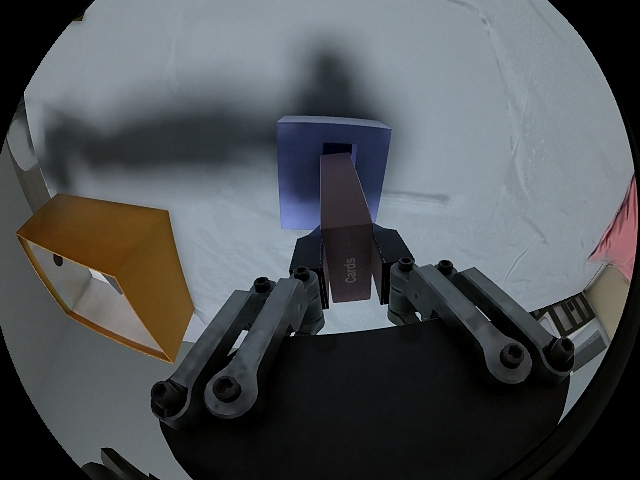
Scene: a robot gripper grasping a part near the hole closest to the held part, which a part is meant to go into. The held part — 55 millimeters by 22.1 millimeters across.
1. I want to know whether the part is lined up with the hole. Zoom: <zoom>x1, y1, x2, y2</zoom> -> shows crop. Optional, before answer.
<zoom>240, 90, 450, 300</zoom>
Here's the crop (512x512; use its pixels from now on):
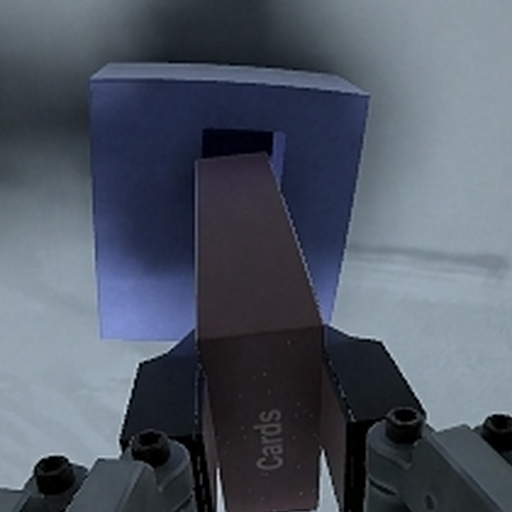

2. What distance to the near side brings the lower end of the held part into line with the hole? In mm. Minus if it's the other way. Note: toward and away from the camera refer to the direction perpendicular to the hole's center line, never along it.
4.6

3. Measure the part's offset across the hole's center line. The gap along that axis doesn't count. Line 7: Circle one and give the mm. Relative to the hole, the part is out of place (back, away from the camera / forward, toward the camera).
Back, away from the camera, 4.6 mm

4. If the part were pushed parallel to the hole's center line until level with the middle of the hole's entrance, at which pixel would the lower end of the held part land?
[238, 229]

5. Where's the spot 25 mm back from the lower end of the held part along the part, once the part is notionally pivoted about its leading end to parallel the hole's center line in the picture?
[245, 268]

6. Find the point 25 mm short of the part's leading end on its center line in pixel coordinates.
[245, 272]

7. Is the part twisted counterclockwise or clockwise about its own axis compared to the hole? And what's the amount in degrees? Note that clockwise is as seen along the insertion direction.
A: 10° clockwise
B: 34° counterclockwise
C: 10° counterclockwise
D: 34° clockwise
C

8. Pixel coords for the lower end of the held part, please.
[239, 233]

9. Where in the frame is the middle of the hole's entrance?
[238, 216]

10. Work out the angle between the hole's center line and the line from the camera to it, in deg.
23

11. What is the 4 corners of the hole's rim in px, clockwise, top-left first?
[202, 127], [286, 132], [267, 294], [195, 291]

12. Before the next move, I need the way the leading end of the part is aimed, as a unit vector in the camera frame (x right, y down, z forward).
[0.00, -0.65, 0.76]

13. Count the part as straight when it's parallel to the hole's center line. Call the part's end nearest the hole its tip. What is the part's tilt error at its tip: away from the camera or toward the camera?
The tip is off by 3° toward the camera.
